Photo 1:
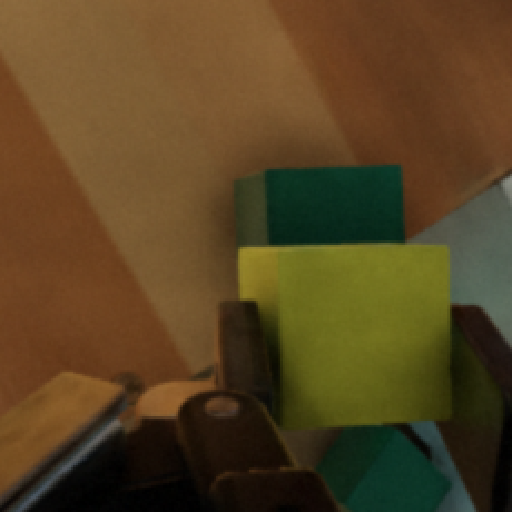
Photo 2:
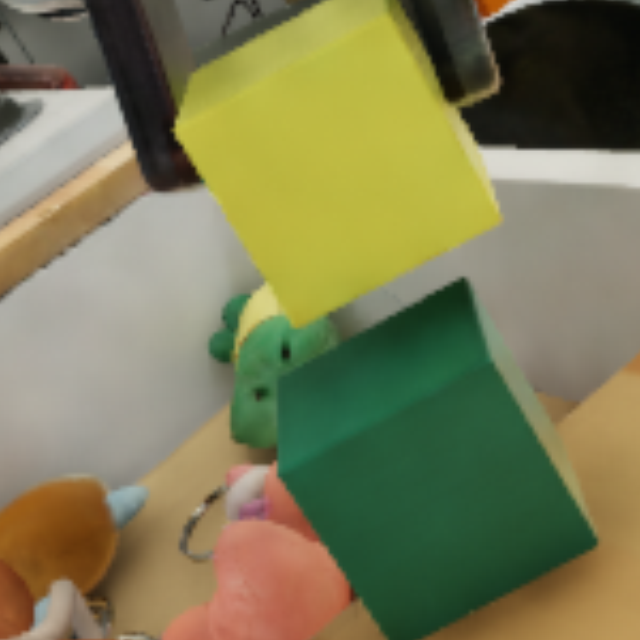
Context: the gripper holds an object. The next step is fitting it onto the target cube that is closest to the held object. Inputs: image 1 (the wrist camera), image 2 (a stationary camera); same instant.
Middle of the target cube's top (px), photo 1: (338, 239)
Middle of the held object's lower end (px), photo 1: (314, 320)
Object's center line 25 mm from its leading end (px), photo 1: (358, 334)
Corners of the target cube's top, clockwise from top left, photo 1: (264, 168), (403, 163), (410, 307), (272, 316)
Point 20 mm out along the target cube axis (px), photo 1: (375, 237)
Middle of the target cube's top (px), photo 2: (375, 368)
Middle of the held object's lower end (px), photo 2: (394, 241)
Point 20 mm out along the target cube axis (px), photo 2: (293, 236)
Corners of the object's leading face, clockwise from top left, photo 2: (298, 256), (484, 158), (504, 223), (295, 332)
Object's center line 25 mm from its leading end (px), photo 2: (299, 75)
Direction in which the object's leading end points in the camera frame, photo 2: [0.46, 0.82, 0.34]
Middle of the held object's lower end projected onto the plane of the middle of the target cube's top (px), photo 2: (425, 292)
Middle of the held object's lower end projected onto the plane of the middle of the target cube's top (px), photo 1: (301, 317)

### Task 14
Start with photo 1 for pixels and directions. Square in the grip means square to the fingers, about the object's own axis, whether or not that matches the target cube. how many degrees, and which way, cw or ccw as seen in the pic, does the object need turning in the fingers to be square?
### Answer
2.4° cw

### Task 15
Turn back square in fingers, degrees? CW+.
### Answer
+2.4°

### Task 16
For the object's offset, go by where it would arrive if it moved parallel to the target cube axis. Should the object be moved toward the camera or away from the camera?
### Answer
away from the camera

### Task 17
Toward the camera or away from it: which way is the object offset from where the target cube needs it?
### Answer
Toward
